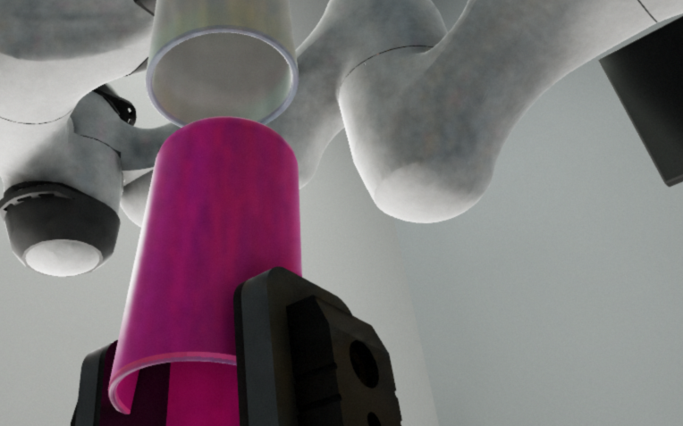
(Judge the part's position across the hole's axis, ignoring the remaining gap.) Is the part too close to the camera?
Yes.
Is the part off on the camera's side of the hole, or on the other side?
the camera's side
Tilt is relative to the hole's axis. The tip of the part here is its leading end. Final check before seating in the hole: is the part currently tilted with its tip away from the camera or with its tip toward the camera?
It is tilted with its tip 1.5° away from the camera.
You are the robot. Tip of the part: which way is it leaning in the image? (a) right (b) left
a
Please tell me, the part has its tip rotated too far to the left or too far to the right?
Too far to the right.
